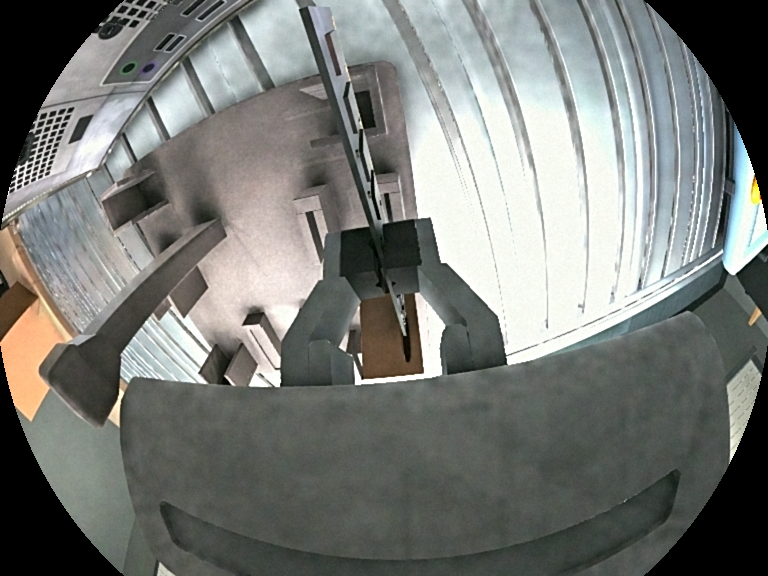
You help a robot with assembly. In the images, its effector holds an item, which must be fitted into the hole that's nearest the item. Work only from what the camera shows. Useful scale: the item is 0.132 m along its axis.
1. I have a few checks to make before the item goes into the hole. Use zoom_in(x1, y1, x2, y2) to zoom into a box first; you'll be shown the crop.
zoom_in(180, 90, 500, 410)
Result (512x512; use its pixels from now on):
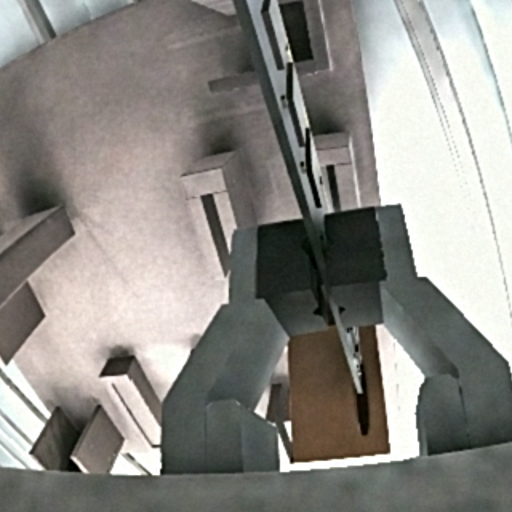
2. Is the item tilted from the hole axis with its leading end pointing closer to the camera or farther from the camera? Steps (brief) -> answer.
Leading end at (356, 350)
50 mm back along its center line: (330, 260)
If it were straight, that would be at (335, 274)
The difference has a component of 15.2 px farther from the camera
At about 3.64 px/mm, that's 15.2 / 3.64 = 4.2 mm
Its tail end leans asin(4.2 / 50) = 5° that way, so its leading end points closer to the camera
Answer: closer
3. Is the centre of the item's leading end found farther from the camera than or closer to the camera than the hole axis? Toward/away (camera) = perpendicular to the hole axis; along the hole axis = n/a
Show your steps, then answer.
Leading end at (356, 350), hole at (359, 388)
Gap along the axis ≈ 2.7 mm
Pushed straight in, it lands at (356, 353)
Its miss has a component of 34.2 px farther from the camera
Scale that way ≈ 2.83 px/mm
Offset = 34.2 / 2.83 = 12.1 mm
Answer: farther
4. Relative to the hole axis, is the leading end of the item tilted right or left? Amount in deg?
0°
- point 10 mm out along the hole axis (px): (356, 379)
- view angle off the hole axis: 16°
